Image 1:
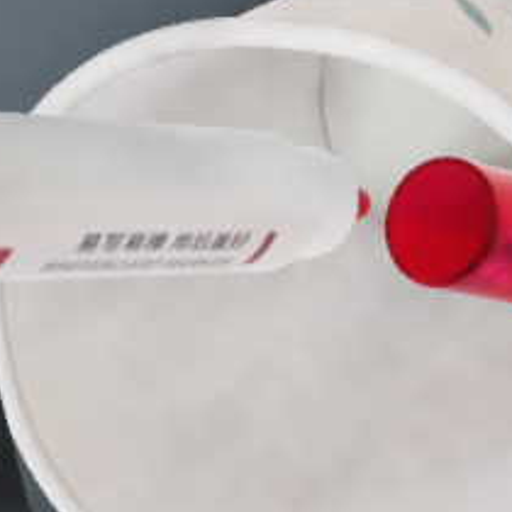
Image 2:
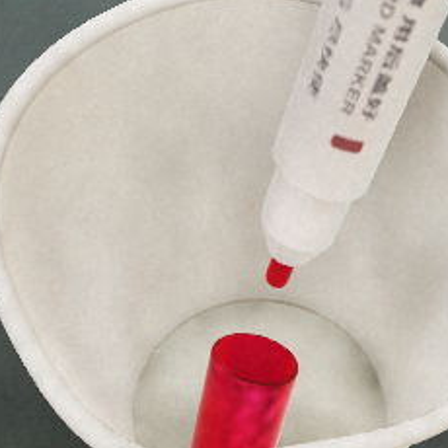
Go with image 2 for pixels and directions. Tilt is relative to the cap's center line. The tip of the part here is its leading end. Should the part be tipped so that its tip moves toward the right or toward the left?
Its tip should move toward the right.
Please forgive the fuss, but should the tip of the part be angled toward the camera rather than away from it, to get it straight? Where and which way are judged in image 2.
Yes
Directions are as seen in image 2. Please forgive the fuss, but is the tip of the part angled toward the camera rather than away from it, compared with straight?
No
